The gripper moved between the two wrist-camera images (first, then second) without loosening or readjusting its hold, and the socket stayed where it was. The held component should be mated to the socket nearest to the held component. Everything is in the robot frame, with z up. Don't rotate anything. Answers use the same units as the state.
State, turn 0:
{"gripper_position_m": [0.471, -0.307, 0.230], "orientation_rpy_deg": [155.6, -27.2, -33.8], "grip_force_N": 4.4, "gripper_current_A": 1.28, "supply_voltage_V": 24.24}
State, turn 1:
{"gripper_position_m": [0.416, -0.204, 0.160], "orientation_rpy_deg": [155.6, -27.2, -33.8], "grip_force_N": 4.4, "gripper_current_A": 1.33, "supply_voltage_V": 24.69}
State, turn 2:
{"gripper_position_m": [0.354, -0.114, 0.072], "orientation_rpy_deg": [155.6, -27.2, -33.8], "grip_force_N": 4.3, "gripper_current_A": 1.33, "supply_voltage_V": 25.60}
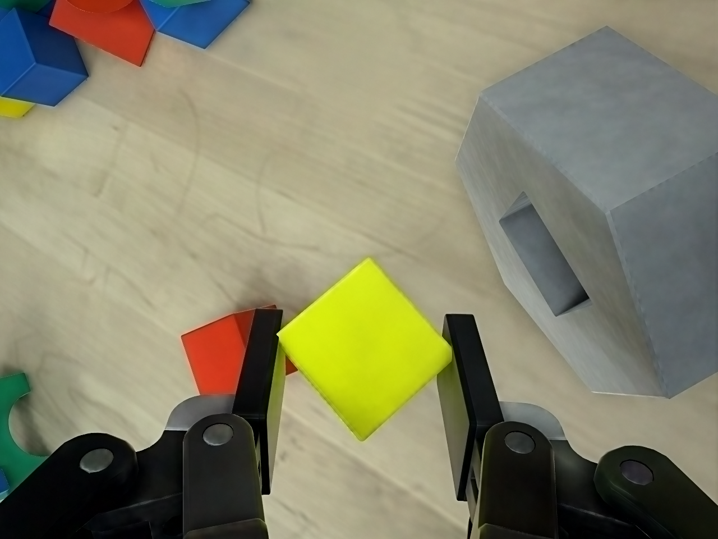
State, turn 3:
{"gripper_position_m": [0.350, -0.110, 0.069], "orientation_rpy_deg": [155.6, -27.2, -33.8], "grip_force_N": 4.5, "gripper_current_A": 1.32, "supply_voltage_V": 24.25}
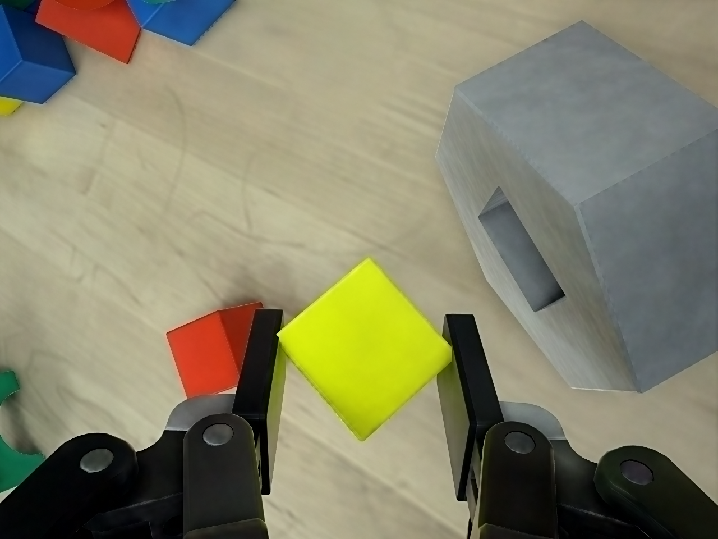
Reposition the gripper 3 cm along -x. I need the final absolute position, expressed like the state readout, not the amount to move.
[0.320, -0.110, 0.069]
